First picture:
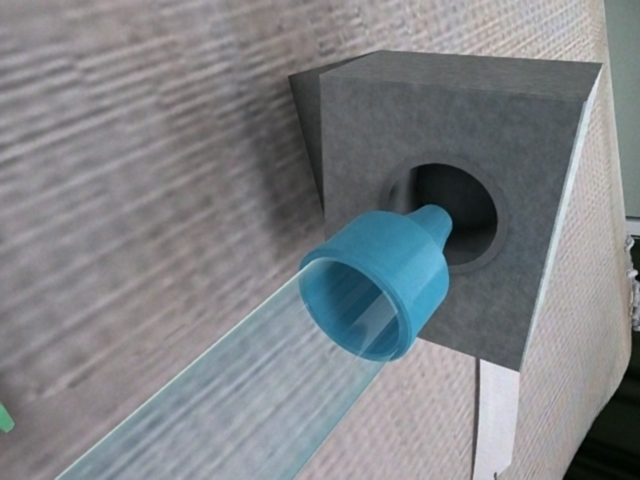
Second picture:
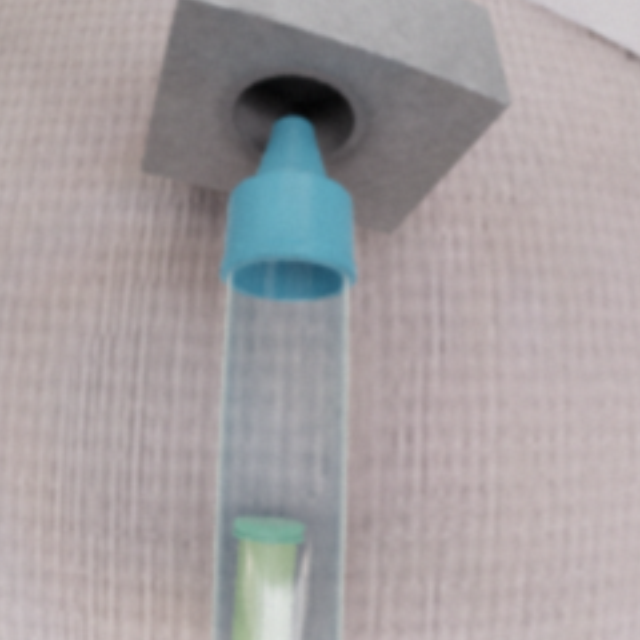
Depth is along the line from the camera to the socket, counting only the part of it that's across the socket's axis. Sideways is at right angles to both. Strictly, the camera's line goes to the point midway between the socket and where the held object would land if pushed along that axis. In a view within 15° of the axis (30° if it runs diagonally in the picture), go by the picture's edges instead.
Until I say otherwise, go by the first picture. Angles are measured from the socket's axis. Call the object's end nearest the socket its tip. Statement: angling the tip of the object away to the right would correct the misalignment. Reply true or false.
false
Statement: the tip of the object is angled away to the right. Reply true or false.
true
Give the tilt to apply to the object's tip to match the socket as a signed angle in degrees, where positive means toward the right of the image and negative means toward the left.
-4°
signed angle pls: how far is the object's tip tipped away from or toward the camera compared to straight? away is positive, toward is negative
-8°
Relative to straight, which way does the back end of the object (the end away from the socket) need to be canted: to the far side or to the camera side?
Camera side
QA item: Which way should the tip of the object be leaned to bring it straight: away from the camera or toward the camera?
The tip should be leaned 8° away from the camera.
